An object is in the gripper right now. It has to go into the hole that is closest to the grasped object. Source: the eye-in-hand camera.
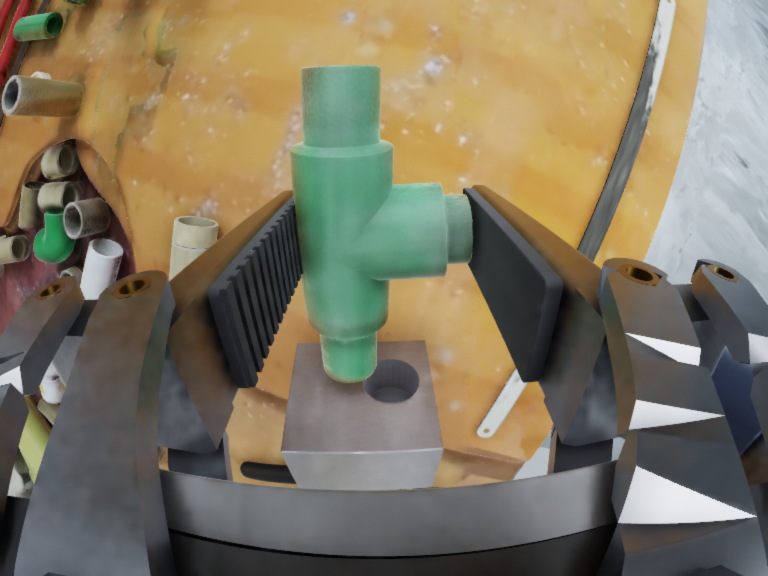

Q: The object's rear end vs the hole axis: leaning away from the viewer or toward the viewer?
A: Away
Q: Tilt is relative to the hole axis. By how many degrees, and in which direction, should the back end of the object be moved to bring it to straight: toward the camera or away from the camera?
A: 4°, toward the camera
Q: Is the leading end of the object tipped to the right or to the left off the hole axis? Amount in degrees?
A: Left, 1°
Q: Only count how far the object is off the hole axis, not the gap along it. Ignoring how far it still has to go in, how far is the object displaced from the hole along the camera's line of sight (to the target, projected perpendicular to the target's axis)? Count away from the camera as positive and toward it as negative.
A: -4.3 mm
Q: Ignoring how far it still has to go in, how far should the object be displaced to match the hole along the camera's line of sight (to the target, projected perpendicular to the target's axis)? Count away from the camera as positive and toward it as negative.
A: +4.3 mm
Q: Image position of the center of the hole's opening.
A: (391,380)
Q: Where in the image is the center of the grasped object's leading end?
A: (350,364)
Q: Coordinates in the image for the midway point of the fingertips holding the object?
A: (385,218)
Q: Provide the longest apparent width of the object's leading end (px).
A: 53 px
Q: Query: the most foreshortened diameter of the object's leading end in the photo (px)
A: 38 px
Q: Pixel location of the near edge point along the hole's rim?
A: (392,403)
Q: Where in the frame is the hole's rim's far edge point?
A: (389,358)
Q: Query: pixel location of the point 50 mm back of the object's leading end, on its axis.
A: (342,243)
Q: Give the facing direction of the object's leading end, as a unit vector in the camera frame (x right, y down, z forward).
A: [-0.01, 0.83, 0.56]
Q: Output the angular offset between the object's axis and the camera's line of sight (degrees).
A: 44°
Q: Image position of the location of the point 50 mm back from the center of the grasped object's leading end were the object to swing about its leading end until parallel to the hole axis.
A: (340,249)
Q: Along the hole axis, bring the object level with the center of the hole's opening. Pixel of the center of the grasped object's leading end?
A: (352,389)
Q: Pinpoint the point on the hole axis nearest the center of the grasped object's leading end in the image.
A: (391,354)
